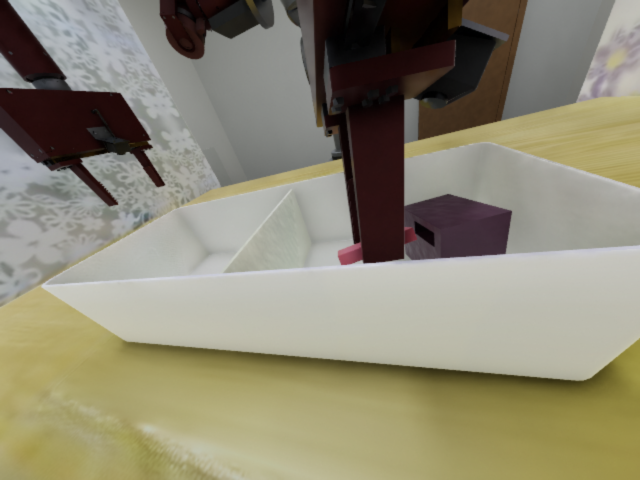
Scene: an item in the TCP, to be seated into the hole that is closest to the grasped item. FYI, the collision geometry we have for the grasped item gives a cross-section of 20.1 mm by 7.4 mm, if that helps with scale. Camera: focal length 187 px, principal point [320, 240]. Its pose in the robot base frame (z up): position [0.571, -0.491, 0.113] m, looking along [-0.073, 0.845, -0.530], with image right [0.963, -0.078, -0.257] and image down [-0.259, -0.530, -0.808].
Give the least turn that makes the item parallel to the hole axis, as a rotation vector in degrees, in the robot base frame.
[0, 7, -1]
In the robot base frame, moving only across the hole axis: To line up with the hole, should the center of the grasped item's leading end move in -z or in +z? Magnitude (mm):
2.9 mm -z
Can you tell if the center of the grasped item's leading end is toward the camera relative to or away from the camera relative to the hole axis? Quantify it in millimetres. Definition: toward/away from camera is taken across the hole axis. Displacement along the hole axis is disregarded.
1.1 mm toward
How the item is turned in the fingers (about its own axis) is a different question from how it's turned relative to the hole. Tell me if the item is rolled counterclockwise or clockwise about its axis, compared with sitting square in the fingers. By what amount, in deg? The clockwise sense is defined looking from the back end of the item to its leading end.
16° counterclockwise
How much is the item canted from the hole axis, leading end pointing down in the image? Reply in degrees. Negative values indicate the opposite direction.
-6
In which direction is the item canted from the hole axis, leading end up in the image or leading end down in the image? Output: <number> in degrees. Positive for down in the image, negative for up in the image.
-6
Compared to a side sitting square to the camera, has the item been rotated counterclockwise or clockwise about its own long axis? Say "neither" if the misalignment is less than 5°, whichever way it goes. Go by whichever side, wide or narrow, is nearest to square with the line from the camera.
Clockwise
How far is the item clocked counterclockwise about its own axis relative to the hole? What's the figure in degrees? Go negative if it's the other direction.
20
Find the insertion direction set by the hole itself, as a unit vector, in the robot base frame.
[1.00, 0.00, 0.00]
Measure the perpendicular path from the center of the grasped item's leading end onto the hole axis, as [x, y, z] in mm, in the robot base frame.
[0.0, -0.8, -2.9]
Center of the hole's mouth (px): [423, 233]
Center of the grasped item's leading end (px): [408, 232]
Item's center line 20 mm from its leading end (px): [377, 244]
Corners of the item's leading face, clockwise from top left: [401, 226], [413, 227], [417, 239], [404, 236]
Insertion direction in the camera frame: [0.96, -0.26, -0.07]
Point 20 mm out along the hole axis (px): [391, 241]
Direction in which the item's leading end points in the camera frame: [0.92, -0.37, -0.12]
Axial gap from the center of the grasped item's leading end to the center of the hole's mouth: 8.9 mm
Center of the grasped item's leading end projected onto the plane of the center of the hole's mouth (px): [423, 228]
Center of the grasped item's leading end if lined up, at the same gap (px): [409, 236]
